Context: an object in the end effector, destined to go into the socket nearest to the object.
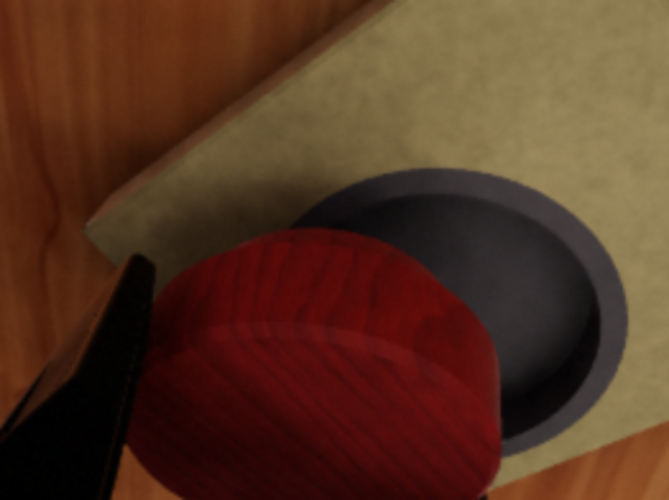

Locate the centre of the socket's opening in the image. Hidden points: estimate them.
[436, 335]
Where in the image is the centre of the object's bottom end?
[328, 321]
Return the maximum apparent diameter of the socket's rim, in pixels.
321
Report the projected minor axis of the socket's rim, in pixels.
254
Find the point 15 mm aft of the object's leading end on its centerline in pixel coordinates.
[316, 388]
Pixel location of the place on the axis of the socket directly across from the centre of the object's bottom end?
[434, 373]
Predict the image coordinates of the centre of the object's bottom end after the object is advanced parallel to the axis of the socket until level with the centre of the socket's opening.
[336, 286]
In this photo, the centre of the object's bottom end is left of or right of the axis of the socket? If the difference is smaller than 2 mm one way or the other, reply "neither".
left
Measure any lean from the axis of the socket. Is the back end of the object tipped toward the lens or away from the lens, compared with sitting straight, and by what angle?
Away from the lens, 12°
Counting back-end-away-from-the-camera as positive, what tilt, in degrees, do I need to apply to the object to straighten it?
-12 degrees
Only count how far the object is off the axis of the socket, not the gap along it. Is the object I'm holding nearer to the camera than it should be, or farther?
It's nearer than it should be.
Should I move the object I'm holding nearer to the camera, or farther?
I should move it farther.
